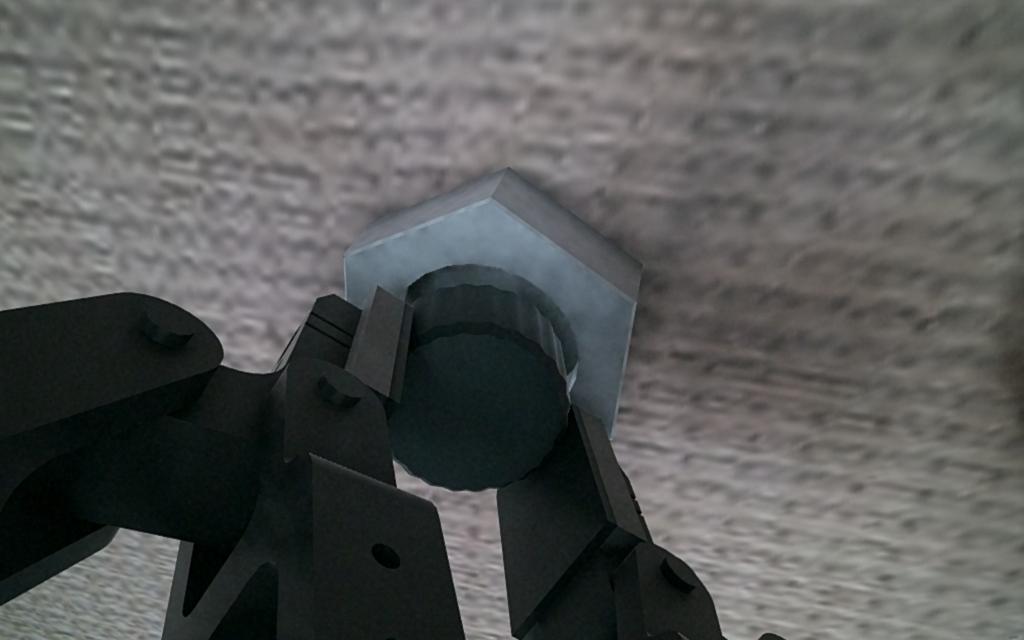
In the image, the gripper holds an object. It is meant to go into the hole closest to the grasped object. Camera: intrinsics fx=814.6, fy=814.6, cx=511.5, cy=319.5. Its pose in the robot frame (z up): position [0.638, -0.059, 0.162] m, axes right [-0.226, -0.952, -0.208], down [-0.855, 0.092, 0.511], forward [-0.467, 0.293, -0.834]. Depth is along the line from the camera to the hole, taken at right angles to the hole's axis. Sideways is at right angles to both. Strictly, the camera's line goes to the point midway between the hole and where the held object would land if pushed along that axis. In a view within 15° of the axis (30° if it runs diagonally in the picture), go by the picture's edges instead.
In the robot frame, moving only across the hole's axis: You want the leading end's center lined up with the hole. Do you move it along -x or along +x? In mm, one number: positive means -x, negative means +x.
0.5

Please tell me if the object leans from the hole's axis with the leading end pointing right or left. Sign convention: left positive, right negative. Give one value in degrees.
10.8

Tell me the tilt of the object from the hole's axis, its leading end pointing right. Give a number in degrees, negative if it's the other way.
-10.8

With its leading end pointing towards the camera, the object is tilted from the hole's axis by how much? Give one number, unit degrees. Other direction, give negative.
-11.2

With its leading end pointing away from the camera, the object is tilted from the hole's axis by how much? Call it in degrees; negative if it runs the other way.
11.2

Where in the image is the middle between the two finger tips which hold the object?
(457, 414)

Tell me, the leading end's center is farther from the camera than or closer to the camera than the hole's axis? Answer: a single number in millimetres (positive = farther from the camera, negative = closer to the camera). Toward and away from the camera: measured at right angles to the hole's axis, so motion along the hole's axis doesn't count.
-0.4

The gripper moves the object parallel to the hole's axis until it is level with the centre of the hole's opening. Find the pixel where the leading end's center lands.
(480, 348)

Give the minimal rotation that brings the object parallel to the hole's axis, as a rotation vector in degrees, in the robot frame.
[-15, -3, 0]

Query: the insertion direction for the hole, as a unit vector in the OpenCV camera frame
[0.21, -0.51, 0.83]

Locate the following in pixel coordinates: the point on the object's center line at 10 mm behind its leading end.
(471, 398)

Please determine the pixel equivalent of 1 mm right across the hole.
5.6

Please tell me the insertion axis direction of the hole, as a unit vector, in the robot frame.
[0.00, 0.00, -1.00]

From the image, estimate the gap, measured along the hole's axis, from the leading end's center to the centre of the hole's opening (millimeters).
6.3

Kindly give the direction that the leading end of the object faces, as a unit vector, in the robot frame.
[-0.05, 0.26, -0.96]

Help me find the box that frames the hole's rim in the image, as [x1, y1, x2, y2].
[388, 263, 578, 428]

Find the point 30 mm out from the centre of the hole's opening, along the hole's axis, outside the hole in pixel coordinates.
(432, 462)

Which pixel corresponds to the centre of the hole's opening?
(481, 351)

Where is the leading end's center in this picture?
(471, 368)

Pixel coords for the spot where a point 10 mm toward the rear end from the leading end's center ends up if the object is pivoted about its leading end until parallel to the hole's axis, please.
(456, 403)
